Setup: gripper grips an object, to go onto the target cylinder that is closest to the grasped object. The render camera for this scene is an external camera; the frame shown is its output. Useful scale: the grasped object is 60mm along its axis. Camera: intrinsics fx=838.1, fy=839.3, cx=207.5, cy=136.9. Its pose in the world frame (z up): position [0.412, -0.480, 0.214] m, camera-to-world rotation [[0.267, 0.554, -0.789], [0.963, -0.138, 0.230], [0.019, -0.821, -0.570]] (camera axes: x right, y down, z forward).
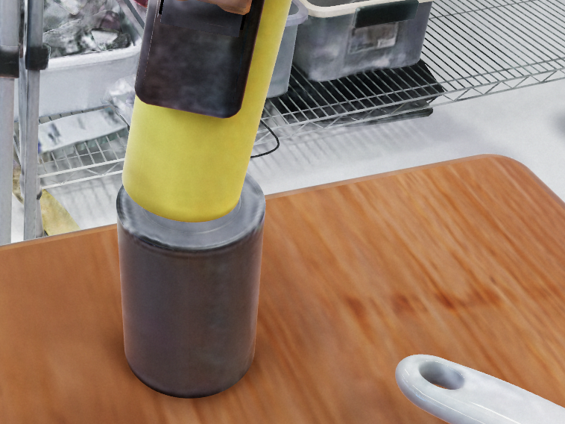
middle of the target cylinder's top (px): [190, 199]
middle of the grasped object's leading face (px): [180, 186]
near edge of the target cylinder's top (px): [191, 250]
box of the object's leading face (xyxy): [121, 152, 239, 223]
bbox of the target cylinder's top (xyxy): [116, 155, 265, 250]
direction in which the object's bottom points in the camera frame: [-0.19, 0.83, 0.52]
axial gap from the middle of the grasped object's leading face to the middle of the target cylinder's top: 24.1 mm
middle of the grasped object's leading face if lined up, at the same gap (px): [191, 130]
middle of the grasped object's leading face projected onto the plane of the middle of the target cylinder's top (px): [180, 258]

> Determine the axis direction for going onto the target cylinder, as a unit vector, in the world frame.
[0.00, 0.00, -1.00]

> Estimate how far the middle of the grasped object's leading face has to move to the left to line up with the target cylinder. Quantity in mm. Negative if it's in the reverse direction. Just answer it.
-2.7

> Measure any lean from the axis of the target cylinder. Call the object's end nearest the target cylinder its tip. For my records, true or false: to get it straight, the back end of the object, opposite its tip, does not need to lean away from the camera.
True

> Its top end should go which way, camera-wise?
Toward the camera.

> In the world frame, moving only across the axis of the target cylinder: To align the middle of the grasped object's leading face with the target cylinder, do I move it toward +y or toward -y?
+y

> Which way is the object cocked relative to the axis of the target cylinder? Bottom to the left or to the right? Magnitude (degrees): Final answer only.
10° left

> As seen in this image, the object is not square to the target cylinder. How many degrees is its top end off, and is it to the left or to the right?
10 degrees, to the right

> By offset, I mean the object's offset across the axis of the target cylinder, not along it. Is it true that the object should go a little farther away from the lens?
Yes

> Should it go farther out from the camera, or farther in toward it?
Farther out from the camera, 24.6 mm.

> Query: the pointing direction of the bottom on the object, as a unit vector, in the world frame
[0.00, -0.18, -0.98]
